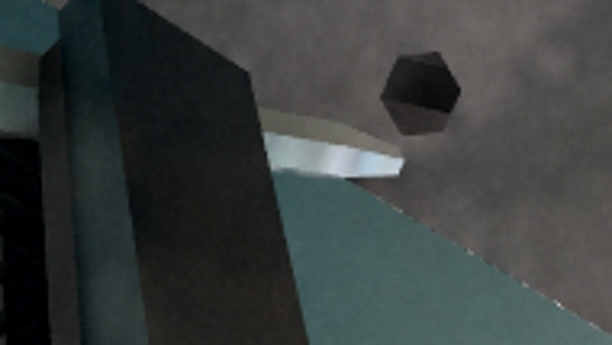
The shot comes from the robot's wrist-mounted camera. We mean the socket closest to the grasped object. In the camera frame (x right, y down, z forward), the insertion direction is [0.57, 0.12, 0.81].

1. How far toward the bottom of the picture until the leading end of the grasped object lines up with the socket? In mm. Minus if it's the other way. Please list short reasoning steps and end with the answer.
Leading end at (391, 161), socket at (420, 93)
Gap along the axis ≈ 5.7 mm
Pushed straight in, it lands at (433, 169)
Its miss has a component of 71.5 px toward the bottom of the picture
Scale that way ≈ 13.12 px/mm
Offset = 71.5 / 13.12 = 5.4 mm
So: -5.4

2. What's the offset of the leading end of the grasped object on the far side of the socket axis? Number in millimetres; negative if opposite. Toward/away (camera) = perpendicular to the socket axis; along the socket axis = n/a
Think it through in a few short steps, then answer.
Leading end at (391, 161), socket at (420, 93)
Gap along the axis ≈ 5.7 mm
Pushed straight in, it lands at (433, 169)
Its miss has a component of 28.5 px to the near side
Scale that way ≈ 10.92 px/mm
Offset = 28.5 / 10.92 = 2.6 mm
So: -2.6

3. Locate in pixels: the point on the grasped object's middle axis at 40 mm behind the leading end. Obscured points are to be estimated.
(23, 96)

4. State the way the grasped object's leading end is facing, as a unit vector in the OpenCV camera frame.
[0.57, 0.12, 0.81]

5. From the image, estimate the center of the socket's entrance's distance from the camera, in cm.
18.5 cm
